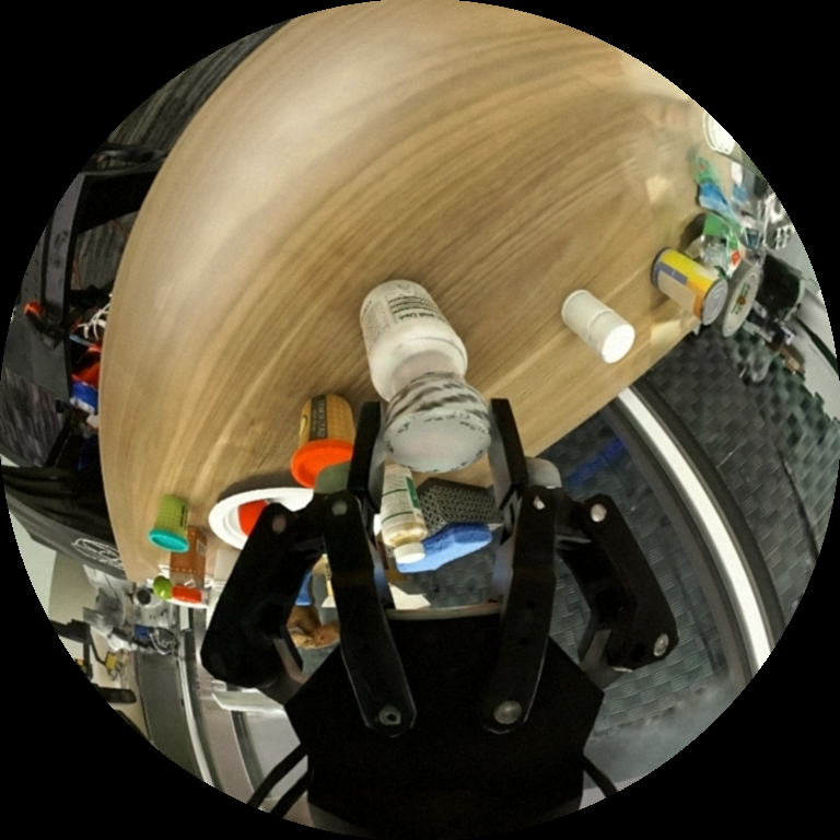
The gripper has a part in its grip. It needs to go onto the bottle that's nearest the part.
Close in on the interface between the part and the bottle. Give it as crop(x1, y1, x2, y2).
crop(380, 330, 530, 480)
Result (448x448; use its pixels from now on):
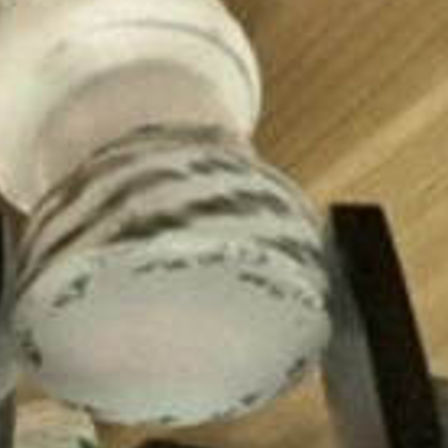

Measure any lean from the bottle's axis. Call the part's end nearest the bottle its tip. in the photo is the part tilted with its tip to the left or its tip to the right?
right
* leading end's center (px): (170, 244)
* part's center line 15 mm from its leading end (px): (174, 336)
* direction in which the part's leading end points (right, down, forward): [0.01, -0.76, 0.65]
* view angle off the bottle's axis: 47°
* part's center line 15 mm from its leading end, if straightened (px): (205, 331)
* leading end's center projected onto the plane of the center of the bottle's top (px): (156, 208)
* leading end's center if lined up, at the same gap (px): (173, 245)
